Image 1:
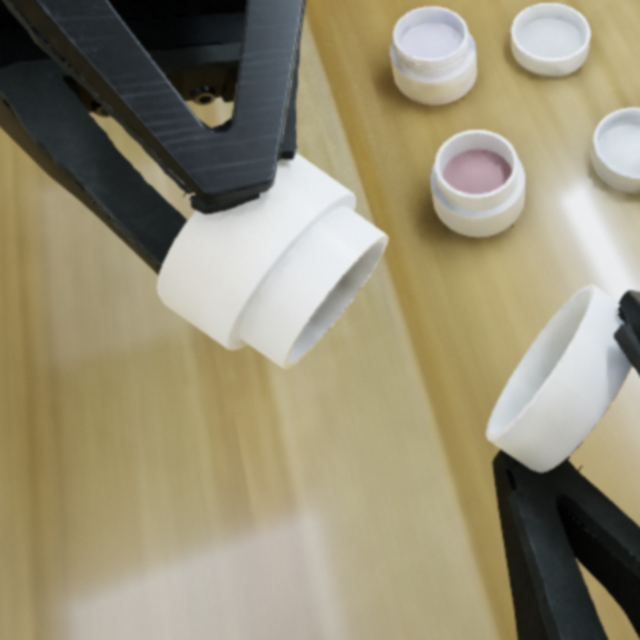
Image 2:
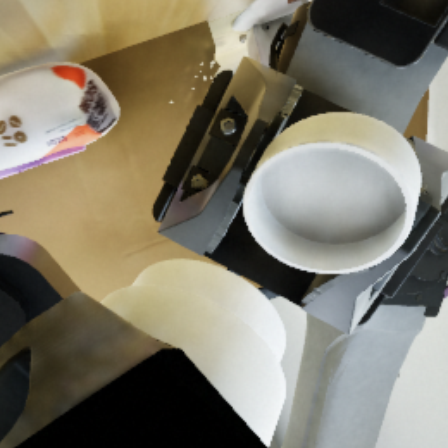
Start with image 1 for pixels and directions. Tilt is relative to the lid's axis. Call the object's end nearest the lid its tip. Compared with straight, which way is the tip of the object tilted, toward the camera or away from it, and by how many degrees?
Toward the camera, 5°

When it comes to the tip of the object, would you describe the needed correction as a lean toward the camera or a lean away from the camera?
Away

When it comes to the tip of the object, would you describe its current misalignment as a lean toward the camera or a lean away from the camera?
Toward

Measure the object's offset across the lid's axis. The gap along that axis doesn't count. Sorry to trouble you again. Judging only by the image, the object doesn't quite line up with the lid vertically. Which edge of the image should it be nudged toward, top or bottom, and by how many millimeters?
Top, 11.8 mm

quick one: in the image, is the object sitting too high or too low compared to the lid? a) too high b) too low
b

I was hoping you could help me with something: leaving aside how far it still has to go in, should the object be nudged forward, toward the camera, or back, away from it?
forward

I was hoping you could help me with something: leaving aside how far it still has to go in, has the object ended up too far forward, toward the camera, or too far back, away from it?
back

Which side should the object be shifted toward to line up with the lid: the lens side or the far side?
the lens side
